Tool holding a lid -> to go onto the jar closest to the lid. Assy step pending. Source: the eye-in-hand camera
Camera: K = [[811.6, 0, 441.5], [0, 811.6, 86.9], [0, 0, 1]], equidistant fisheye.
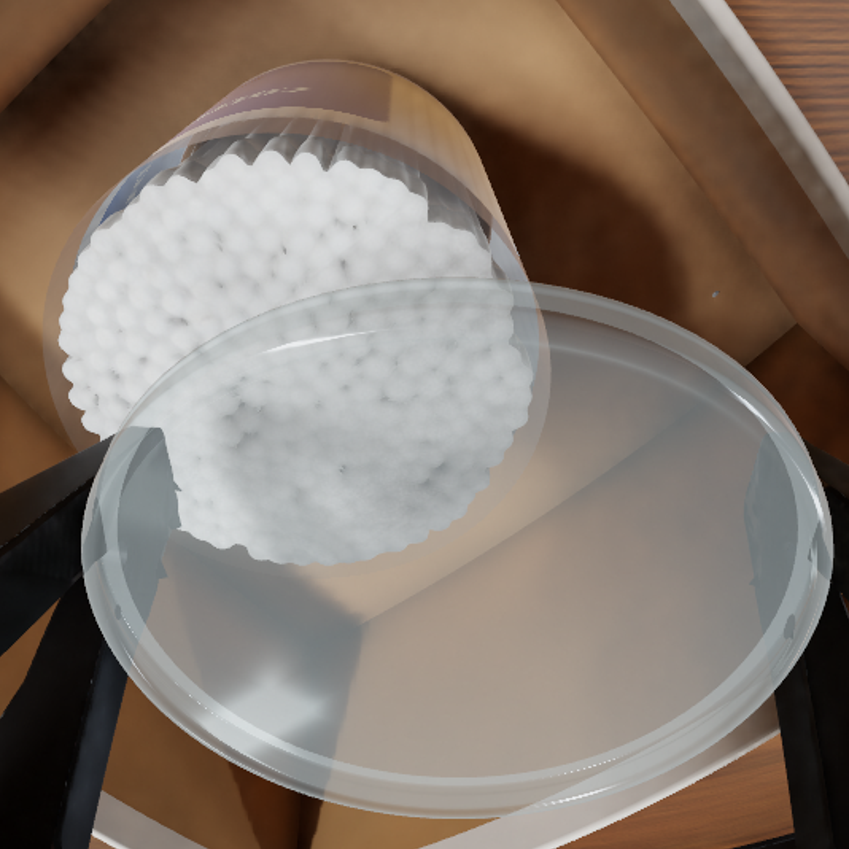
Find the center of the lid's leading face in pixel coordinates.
[456, 606]

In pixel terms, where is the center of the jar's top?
[287, 388]

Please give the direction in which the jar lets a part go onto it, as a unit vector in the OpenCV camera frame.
[-0.05, -0.16, 0.99]

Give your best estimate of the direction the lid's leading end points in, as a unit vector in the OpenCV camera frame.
[0.02, -0.17, 0.98]

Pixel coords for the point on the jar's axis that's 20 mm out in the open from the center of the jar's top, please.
[268, 469]

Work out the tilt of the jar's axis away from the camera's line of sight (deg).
31

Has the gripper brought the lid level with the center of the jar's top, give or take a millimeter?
No

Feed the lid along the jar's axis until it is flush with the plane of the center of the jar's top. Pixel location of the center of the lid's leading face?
[440, 430]

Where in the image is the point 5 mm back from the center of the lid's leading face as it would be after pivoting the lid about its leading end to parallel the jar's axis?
[459, 638]

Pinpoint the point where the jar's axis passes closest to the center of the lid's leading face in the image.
[247, 557]

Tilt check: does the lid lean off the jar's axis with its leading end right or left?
Right

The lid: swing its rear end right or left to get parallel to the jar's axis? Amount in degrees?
4° right

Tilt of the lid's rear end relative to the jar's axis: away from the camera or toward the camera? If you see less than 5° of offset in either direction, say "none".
none

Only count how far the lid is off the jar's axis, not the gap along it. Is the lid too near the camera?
No

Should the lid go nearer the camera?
Yes

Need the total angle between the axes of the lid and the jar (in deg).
4
